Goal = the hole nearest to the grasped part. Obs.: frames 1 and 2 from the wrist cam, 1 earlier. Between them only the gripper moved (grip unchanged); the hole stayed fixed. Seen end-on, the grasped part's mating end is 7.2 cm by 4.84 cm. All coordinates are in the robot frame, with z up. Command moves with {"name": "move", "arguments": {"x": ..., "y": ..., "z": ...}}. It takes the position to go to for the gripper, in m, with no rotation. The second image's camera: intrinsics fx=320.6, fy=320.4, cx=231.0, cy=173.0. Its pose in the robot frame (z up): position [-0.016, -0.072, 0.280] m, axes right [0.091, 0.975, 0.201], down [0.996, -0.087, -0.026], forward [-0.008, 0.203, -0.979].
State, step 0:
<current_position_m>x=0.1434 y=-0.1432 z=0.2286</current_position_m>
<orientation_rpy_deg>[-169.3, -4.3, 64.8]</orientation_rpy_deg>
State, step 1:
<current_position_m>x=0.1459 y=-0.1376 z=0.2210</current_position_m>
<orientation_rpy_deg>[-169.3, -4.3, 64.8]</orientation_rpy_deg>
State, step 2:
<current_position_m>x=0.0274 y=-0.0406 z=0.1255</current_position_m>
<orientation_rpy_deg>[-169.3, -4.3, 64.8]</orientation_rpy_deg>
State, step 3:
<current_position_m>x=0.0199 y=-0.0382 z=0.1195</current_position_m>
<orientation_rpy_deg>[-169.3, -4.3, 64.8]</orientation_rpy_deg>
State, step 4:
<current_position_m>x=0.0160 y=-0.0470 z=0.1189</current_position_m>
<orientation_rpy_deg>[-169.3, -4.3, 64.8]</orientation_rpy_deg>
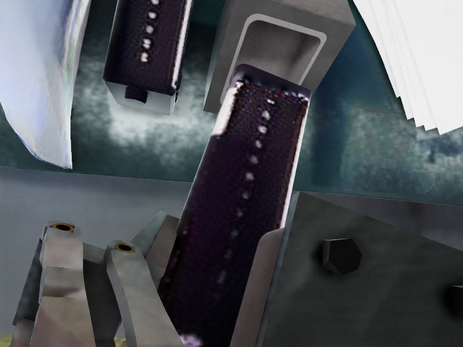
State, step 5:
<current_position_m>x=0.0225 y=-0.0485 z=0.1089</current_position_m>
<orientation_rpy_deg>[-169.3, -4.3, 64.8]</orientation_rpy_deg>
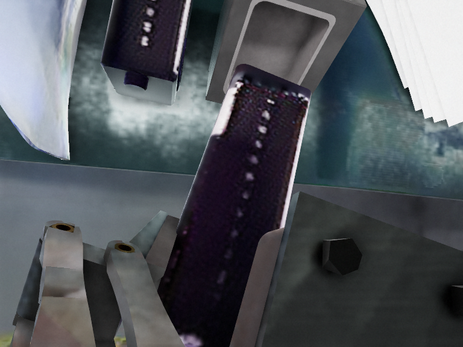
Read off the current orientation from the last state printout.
[-169.3, -4.3, 64.8]
